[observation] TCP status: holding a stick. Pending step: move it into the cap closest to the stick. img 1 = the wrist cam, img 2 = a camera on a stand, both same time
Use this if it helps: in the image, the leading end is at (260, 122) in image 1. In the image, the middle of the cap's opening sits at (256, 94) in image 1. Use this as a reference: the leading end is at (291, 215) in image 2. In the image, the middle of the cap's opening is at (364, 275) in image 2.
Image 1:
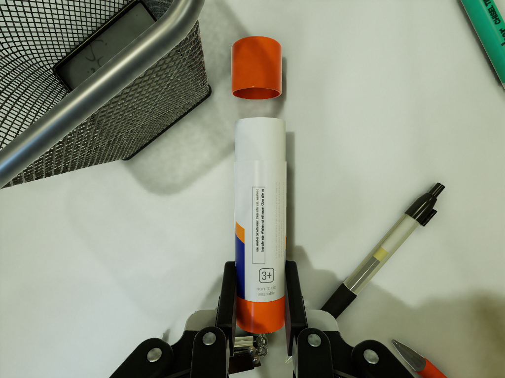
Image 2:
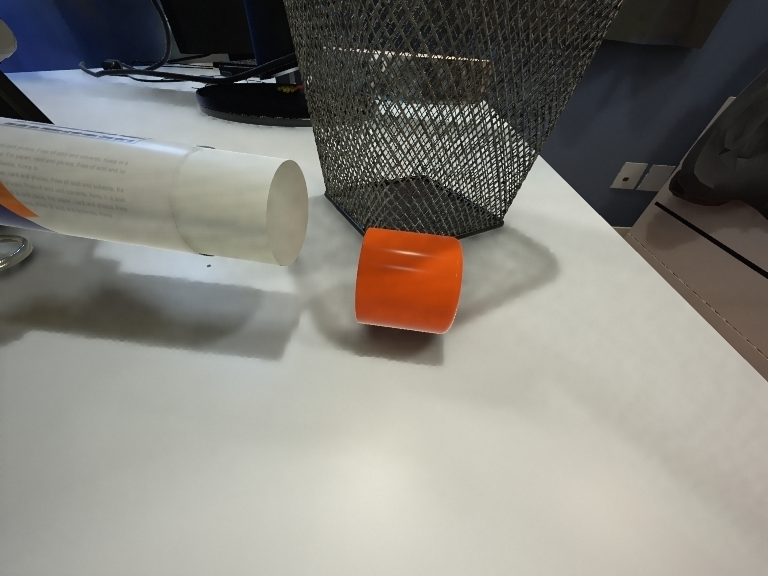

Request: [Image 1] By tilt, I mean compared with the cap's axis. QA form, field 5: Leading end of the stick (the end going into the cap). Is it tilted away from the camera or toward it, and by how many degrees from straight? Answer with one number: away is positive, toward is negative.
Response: 2°
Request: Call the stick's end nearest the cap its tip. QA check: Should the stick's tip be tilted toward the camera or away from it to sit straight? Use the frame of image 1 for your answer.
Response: The tip should be tilted 2° toward the camera.
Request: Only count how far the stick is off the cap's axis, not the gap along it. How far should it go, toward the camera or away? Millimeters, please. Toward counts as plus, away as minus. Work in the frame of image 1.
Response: -17.7 mm
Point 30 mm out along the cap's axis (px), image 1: (255, 149)
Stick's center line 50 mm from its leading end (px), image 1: (260, 223)
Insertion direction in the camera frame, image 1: [0.01, -1.00, -0.09]
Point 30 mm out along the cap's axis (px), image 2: (264, 263)
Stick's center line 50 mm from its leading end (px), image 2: (94, 186)
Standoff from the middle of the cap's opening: 17.8 mm
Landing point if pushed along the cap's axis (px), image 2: (363, 223)
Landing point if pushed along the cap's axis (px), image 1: (260, 85)
